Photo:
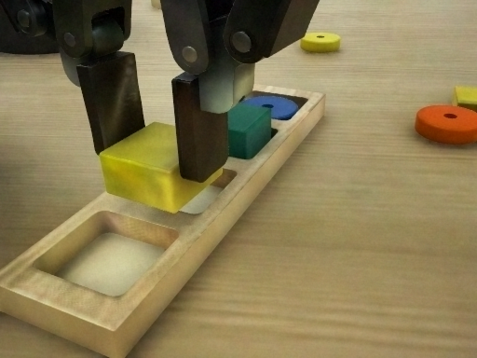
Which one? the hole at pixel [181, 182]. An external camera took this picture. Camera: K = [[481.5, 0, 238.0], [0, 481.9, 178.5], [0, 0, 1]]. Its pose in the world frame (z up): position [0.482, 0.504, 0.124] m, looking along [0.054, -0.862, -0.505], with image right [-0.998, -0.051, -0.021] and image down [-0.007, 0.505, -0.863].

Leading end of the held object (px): (166, 183)
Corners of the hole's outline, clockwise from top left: (118, 194), (167, 155), (240, 171), (198, 215)
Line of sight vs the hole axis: 60 degrees
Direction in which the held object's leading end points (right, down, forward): [0.04, 0.87, 0.49]
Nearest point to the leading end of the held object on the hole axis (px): (178, 150)
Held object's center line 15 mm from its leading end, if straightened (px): (162, 148)
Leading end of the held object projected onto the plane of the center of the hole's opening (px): (170, 218)
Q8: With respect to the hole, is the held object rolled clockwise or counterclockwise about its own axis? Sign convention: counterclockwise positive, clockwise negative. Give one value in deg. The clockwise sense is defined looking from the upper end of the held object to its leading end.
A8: -4
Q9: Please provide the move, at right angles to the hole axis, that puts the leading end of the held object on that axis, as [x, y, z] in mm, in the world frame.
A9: [-0.2, -27.9, 0.0]
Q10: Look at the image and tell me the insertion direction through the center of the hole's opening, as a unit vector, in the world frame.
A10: [0.00, 0.00, -1.00]
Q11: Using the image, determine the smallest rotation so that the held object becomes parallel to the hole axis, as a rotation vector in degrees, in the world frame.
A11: [-1, -1, 0]
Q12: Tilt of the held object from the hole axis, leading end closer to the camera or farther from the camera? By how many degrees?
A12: Closer, 1 degree
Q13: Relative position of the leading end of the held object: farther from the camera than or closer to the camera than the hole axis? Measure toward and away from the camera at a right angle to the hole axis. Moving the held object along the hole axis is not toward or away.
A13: Closer
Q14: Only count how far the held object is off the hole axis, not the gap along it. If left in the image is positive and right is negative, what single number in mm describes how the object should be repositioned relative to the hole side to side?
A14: -6.2 mm
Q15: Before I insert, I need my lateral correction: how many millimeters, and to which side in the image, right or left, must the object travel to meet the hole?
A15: 6.2 mm, right
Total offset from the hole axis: 28.0 mm
